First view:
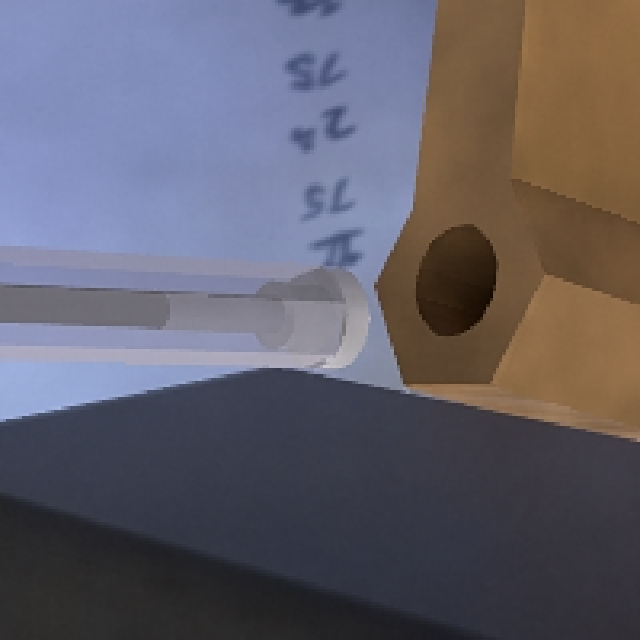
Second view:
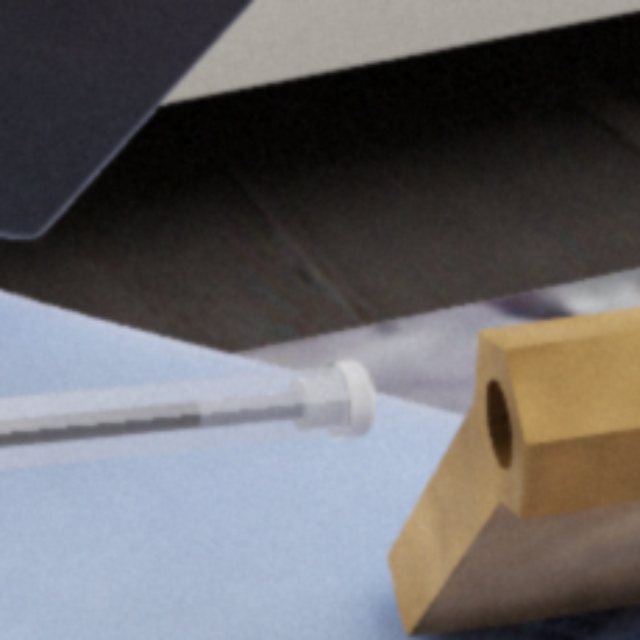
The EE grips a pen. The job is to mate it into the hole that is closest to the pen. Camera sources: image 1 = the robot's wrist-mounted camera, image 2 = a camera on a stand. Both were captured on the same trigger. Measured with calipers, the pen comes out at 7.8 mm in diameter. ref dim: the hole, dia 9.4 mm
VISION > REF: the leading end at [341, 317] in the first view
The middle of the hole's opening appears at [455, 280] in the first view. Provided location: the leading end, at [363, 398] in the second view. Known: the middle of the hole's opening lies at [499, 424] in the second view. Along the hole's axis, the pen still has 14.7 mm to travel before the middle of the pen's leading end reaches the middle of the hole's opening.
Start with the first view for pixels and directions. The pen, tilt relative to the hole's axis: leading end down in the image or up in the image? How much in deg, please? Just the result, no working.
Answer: 10.0° up
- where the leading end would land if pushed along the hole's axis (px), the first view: [473, 356]
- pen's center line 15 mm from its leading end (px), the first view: [190, 311]

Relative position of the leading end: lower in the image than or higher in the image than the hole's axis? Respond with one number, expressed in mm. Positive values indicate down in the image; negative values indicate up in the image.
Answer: +6

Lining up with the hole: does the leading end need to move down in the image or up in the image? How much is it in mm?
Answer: 6 mm up
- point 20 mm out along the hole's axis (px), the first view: [277, 223]
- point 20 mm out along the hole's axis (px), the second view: [308, 453]

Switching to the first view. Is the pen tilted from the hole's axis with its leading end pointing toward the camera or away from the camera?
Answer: away

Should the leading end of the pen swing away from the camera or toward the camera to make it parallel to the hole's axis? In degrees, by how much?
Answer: 2.2° toward
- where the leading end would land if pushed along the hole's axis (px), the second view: [505, 377]
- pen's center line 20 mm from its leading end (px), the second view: [176, 416]

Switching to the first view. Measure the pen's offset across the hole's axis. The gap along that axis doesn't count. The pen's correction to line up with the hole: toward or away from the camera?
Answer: Away
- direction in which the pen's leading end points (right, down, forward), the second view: [0.92, -0.08, 0.38]
